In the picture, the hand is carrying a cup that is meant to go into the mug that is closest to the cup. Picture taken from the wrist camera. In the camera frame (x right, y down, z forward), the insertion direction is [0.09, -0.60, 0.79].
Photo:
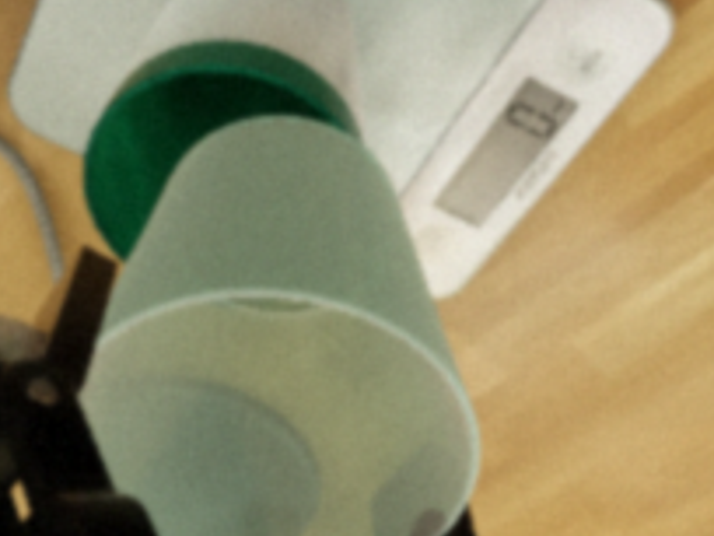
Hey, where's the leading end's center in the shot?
(281,219)

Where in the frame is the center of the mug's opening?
(223,197)

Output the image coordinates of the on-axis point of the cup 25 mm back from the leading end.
(276,277)

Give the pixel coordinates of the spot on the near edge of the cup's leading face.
(302,114)

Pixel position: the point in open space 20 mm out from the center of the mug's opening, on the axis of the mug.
(213,242)

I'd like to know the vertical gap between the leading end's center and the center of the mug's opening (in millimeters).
9.3 mm

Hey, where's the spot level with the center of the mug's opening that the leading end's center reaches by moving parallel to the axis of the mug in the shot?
(284,199)

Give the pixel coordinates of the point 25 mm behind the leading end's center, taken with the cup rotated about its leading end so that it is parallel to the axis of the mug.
(273,281)

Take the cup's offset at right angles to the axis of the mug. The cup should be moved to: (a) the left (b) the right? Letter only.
a

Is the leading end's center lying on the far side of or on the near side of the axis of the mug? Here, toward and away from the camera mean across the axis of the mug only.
Near side

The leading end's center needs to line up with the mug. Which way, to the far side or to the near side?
Far side

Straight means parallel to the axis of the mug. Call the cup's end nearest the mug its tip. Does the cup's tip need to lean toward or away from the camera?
It needs to lean toward the camera.

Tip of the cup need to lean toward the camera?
Yes
